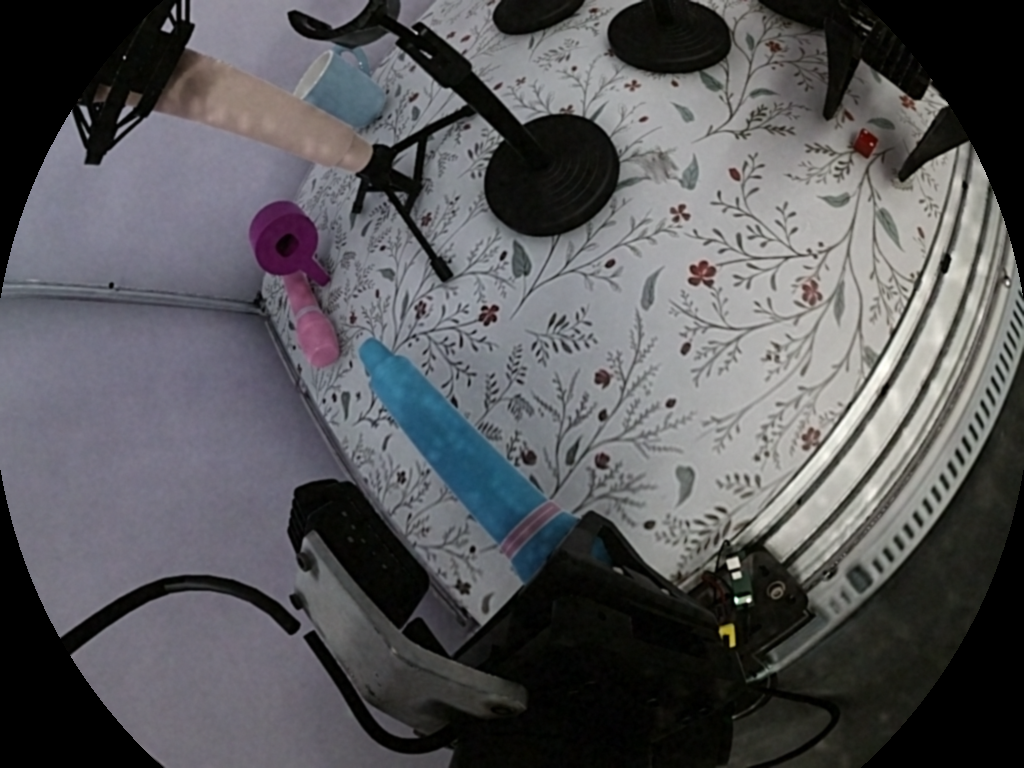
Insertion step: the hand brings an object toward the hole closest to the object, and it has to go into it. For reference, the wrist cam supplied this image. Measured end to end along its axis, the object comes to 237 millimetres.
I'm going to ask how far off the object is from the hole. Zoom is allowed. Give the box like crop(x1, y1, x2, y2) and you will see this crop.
crop(180, 80, 490, 390)
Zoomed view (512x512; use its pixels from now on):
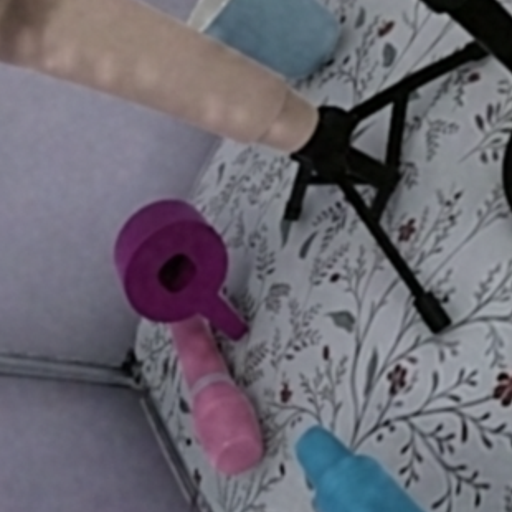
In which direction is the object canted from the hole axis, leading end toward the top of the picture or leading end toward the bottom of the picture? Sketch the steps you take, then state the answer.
Leading end at (311, 440)
30 mm back along its center line: (342, 479)
If it were straight, that would be at (344, 484)
The difference has a component of 5.1 px toward the top of the picture
At about 1.43 px/mm, that's 5.1 / 1.43 = 3.6 mm
Its tail end leans asin(3.6 / 30) = 7° that way, so its leading end points toward the bottom of the picture
=> down
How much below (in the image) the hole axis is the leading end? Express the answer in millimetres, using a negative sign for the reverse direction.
-4.3
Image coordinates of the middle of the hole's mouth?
(177, 273)
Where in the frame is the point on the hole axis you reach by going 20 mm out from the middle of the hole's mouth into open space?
(184, 285)
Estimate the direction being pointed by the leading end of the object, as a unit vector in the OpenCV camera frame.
[-0.67, -0.58, 0.46]
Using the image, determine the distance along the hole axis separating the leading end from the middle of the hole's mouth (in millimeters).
201.8
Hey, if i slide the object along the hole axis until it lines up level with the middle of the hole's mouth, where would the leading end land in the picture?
(185, 262)
